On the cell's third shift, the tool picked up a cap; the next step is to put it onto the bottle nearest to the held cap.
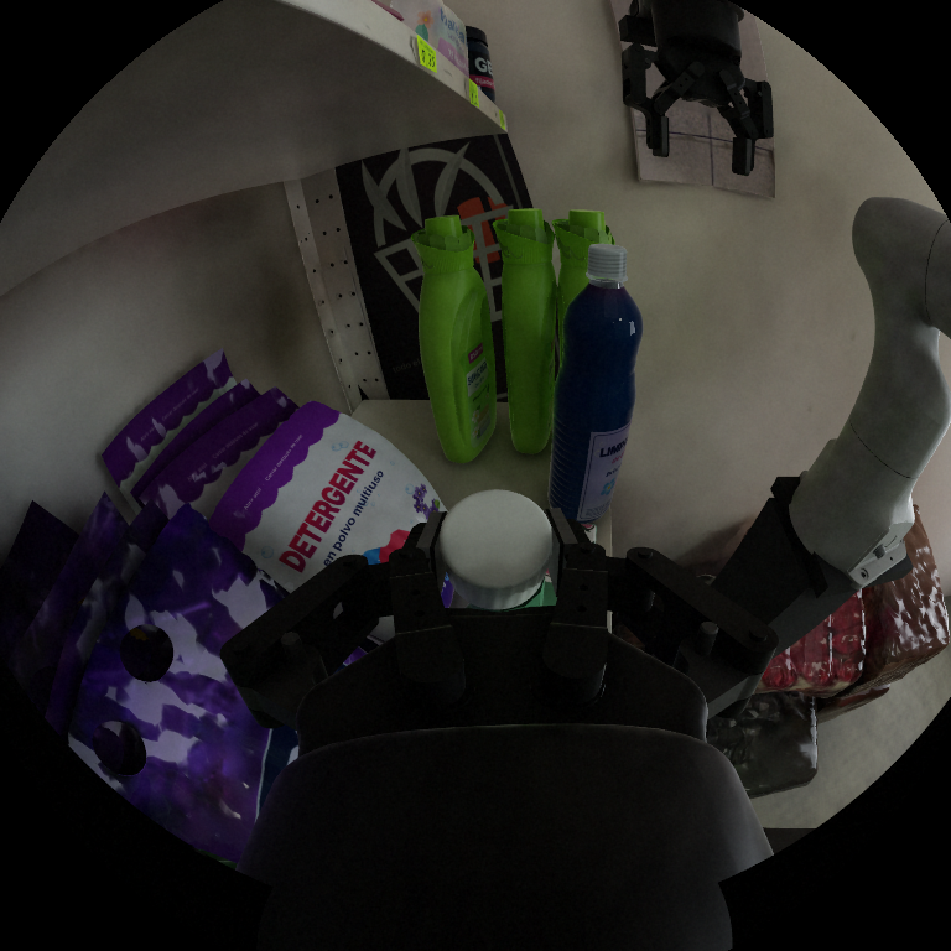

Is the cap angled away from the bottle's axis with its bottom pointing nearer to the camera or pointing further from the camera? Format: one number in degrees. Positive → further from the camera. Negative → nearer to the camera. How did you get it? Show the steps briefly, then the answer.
If it were straight, the cap would be seen about 32° from end-on
It's seen about 19° from end-on
Its rear end leans 32 - 19 = 13° nearer to the camera, so its bottom points further from the camera
Final answer: 13
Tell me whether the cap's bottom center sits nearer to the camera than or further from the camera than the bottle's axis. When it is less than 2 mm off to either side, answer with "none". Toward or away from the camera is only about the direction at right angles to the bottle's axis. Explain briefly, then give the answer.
Bottom at (496, 565), bottle at (503, 574)
Gap along the axis ≈ 7.9 mm
Pushed straight on, it lands at (497, 574)
Its miss has a component of 0.9 px further from the camera
Scale that way ≈ 1.86 px/mm
Offset = 0.9 / 1.86 = 0.5 mm
Final answer: none
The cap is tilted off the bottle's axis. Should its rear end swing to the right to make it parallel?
No
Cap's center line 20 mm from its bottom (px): (496, 548)
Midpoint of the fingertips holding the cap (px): (496, 535)
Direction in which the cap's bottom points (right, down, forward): [0.04, 0.54, 0.84]
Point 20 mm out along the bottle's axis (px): (501, 550)
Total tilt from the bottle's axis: 14°
